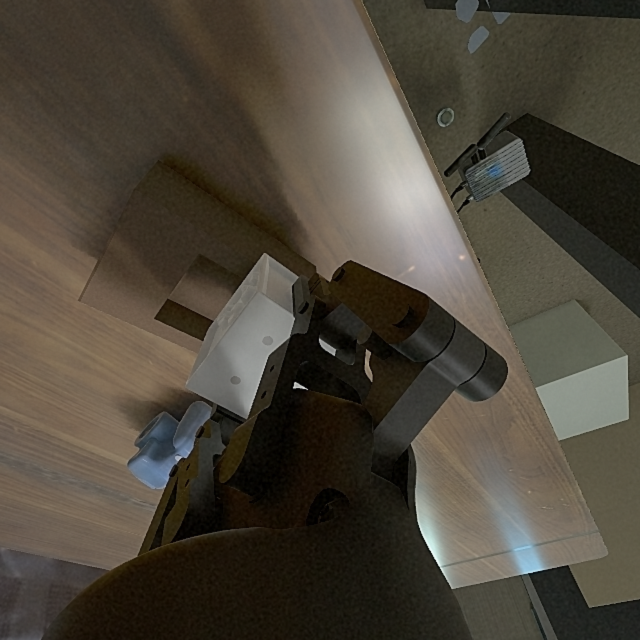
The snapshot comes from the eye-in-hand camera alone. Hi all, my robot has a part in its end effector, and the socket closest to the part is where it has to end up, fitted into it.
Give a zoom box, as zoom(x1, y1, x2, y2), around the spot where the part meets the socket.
zoom(80, 110, 450, 480)
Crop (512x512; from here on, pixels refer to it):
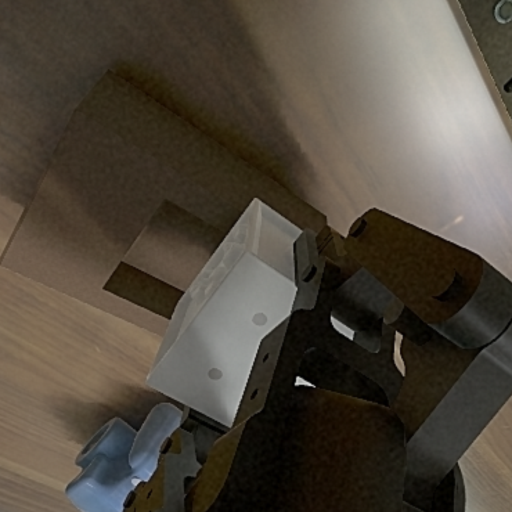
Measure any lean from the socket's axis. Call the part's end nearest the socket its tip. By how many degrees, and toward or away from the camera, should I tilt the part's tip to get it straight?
15 degrees, toward the camera.
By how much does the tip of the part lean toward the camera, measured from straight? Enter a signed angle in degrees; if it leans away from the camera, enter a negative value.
-15°
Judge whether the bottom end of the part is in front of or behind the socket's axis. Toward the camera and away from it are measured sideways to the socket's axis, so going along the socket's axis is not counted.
in front
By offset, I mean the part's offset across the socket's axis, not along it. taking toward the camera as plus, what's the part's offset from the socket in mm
+10 mm
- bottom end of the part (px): [272, 289]
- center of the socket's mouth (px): [194, 278]
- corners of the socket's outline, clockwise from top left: [164, 197], [287, 269], [216, 341], [101, 288]
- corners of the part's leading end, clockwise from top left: [255, 196], [366, 276], [287, 367], [177, 302]
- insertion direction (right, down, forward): [-0.06, -0.66, 0.75]
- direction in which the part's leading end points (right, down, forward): [-0.09, -0.44, 0.89]
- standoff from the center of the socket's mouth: 12 mm
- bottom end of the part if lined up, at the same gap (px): [189, 297]
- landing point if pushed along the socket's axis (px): [273, 270]
